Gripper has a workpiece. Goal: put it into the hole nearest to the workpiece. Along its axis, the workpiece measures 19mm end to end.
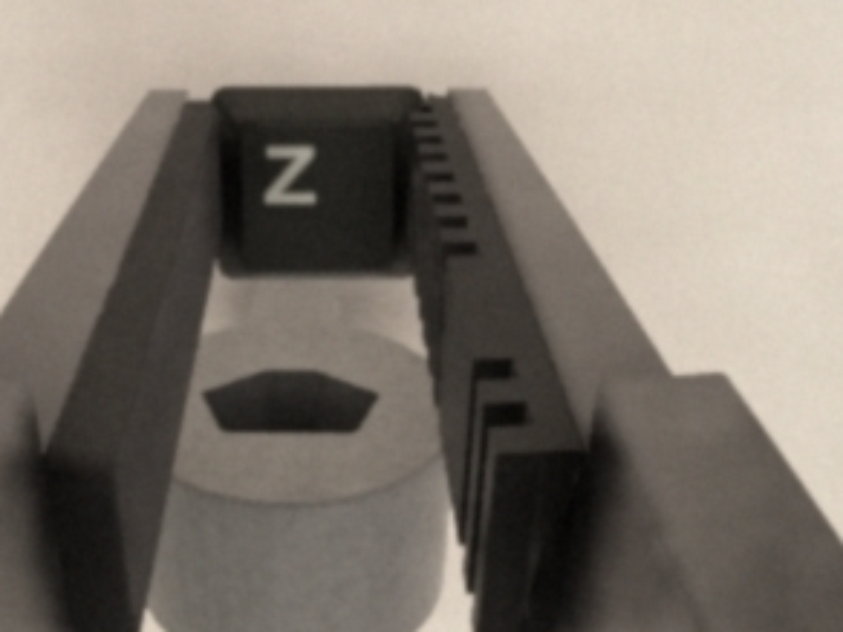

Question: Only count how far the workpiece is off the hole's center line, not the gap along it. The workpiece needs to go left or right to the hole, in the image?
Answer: Left
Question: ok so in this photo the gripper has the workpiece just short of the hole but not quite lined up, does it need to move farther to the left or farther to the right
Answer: farther to the left
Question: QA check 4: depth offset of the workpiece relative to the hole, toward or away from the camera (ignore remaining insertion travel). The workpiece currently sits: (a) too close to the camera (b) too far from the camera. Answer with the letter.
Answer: a
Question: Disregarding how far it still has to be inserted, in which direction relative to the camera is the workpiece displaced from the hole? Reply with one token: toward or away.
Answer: toward
